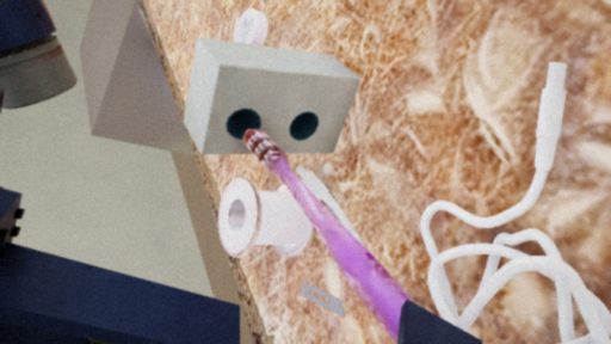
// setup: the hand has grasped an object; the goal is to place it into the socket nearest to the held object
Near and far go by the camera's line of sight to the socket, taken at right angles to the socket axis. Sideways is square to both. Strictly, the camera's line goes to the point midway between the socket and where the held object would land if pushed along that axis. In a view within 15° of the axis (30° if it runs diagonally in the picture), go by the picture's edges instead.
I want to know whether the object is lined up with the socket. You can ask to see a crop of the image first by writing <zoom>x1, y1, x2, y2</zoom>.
<zoom>200, 60, 320, 180</zoom>
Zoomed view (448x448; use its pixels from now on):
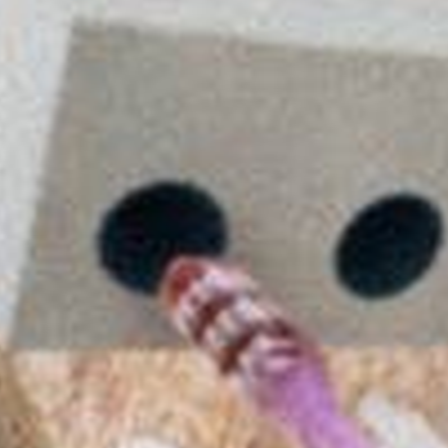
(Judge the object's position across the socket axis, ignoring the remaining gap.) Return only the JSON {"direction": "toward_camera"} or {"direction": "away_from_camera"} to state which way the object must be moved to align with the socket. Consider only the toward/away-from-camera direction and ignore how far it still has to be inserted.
{"direction": "toward_camera"}
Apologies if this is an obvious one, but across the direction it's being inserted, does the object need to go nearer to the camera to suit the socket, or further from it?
nearer
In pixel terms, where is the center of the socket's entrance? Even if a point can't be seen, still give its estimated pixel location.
[163, 241]
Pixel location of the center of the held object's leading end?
[190, 273]
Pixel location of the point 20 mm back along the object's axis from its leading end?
[252, 347]
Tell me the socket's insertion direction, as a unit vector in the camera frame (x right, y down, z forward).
[-0.46, -0.57, 0.68]
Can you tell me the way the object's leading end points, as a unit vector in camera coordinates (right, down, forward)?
[-0.51, -0.57, 0.65]
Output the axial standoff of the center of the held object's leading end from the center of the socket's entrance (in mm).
3.5 mm
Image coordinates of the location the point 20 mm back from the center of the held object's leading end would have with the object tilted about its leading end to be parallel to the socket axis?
[244, 347]
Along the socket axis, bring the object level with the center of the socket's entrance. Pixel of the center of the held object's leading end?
[181, 261]
